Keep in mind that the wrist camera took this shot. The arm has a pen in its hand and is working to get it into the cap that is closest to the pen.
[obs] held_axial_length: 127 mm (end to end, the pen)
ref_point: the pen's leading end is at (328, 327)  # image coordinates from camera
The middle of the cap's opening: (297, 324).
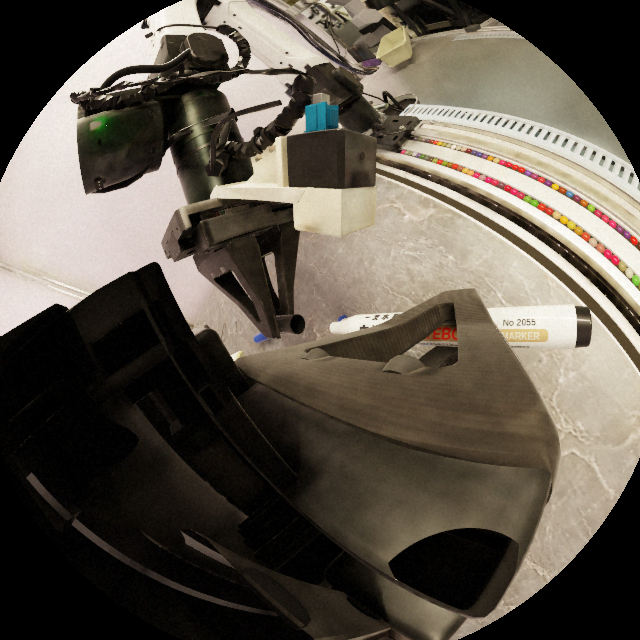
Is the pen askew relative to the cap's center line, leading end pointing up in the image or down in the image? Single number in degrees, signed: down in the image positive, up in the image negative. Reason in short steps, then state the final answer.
Leading end at (328, 327)
50 mm back along its center line: (400, 328)
If it were straight, that would be at (407, 327)
The difference has a component of 0.5 px down in the image
At about 2.23 px/mm, that's 0.5 / 2.23 = 0.2 mm
Its back end leans asin(0.2 / 50) = 0° that way
Answer: 0

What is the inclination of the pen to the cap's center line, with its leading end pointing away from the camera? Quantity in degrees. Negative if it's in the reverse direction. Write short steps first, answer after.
Leading end at (328, 327)
50 mm back along its center line: (400, 328)
If it were straight, that would be at (407, 327)
The difference has a component of 6.1 px toward the camera
At about 0.95 px/mm, that's 6.1 / 0.95 = 6.4 mm
Its back end leans asin(6.4 / 50) = 7° that way, so its leading end points away from the camera
Answer: 7

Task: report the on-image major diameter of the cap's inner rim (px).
18 px

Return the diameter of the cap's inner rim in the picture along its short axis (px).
14 px

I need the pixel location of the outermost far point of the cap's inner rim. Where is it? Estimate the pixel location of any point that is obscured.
(304, 324)

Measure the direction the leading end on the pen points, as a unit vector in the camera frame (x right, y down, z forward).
[-0.60, 0.02, 0.80]

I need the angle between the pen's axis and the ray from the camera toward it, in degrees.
39°

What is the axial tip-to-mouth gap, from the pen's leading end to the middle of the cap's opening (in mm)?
32.3 mm

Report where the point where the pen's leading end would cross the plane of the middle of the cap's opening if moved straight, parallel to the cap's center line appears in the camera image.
(294, 327)
